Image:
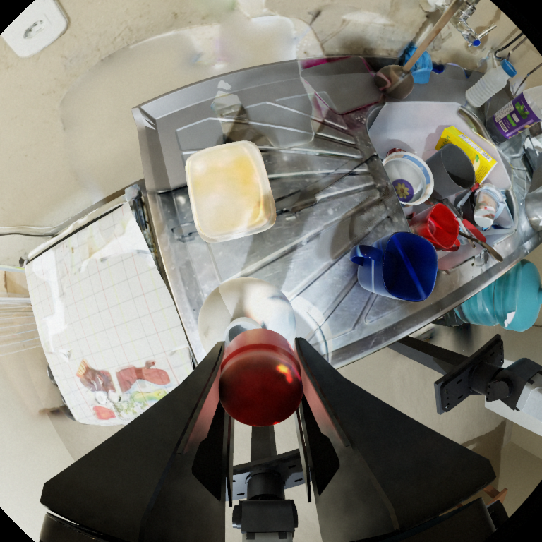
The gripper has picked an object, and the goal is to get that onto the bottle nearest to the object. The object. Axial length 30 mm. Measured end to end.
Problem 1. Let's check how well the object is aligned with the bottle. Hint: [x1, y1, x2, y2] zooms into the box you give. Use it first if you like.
[180, 300, 310, 430]
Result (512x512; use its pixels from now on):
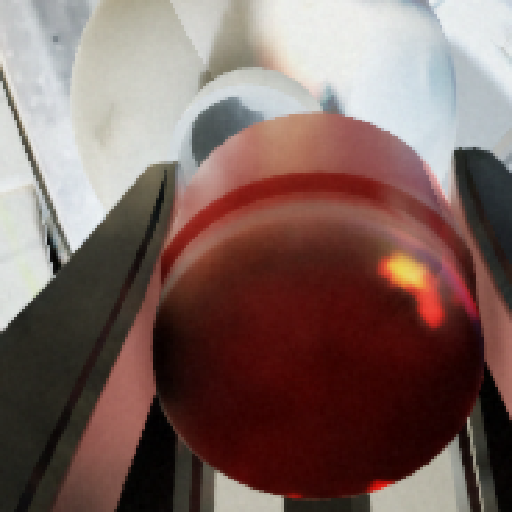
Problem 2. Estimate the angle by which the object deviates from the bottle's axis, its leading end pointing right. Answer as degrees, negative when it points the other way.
0
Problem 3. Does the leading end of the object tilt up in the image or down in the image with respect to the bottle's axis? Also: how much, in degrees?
3° up
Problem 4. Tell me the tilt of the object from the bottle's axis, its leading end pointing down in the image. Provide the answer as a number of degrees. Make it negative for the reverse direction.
-3
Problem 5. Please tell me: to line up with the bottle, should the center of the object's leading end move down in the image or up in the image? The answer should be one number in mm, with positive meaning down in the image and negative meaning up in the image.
1
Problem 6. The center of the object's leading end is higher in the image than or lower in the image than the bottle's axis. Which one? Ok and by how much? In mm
1 mm higher
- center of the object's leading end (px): (315, 239)
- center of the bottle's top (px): (248, 164)
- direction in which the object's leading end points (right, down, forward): [-0.05, -0.01, 1.00]
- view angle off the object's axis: 21°
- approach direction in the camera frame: [-0.05, 0.04, 1.00]
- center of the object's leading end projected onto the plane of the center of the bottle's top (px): (314, 161)
